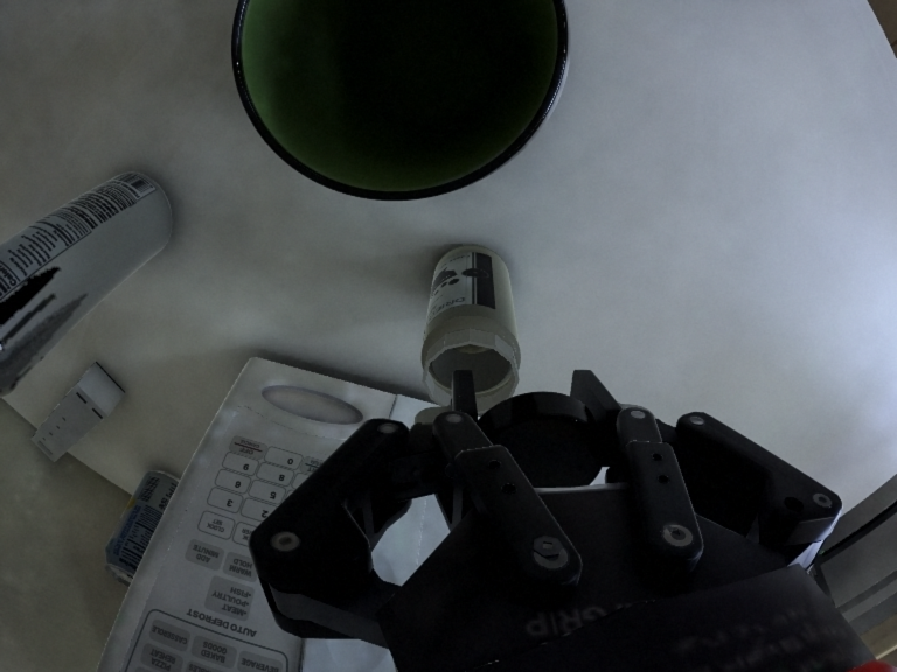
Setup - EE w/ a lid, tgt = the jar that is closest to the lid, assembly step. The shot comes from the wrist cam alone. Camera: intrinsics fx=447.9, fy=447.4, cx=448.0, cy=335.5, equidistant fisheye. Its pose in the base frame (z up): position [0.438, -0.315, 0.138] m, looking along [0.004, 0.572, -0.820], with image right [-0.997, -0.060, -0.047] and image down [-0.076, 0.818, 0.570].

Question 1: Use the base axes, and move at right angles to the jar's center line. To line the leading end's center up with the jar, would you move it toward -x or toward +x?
+x

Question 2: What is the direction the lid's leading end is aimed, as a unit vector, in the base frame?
[0.05, 0.09, -0.99]

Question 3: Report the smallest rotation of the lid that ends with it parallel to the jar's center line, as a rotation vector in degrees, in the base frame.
[-5, 3, 0]

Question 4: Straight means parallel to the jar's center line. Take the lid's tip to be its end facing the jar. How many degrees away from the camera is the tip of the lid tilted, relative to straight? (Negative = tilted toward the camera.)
4°

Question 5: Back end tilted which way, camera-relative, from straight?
Toward the camera.

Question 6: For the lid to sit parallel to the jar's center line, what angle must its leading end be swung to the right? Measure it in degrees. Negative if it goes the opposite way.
+4

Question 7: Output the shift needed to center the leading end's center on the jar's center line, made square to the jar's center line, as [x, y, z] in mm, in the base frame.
[21.2, 4.4, 0.0]

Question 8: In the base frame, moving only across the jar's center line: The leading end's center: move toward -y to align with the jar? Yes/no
no
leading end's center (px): (533, 443)
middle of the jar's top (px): (470, 380)
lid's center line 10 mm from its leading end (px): (537, 464)
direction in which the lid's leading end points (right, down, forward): [-0.01, -0.50, 0.87]
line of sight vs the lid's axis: 45°
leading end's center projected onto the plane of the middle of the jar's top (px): (524, 376)
